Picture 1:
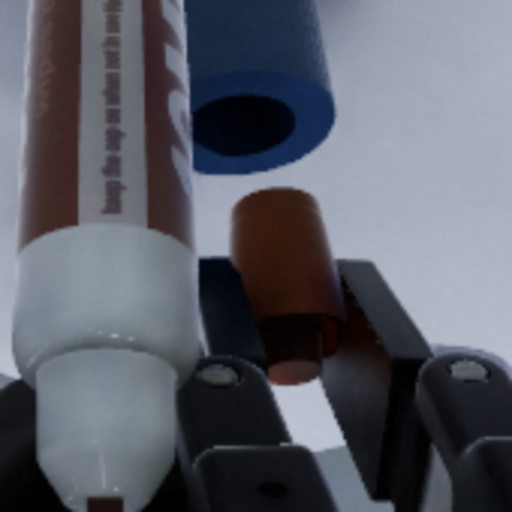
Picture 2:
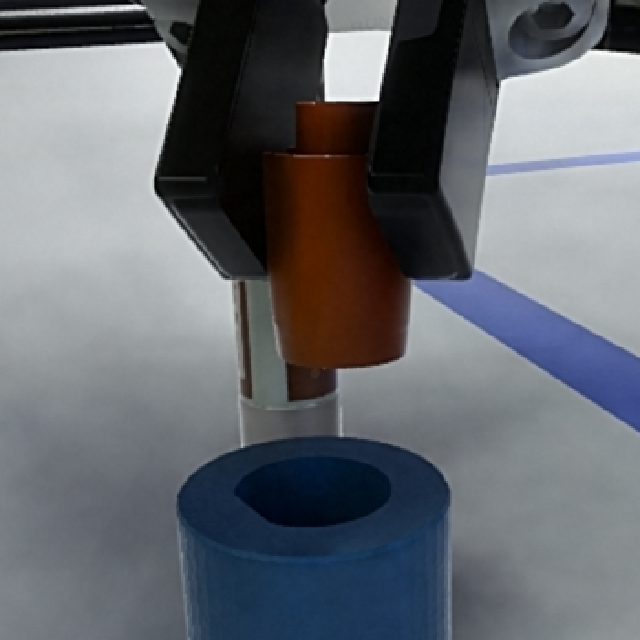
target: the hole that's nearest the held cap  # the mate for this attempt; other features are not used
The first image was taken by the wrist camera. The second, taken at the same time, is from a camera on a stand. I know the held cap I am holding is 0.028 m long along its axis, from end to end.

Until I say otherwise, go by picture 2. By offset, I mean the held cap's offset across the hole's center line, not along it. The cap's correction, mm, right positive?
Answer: -4.1 mm
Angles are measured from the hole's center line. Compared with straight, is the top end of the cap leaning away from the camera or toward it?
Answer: Away
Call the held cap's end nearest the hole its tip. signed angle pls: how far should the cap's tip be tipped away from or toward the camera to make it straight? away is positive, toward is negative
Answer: +5°
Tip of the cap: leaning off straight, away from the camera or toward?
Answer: Toward
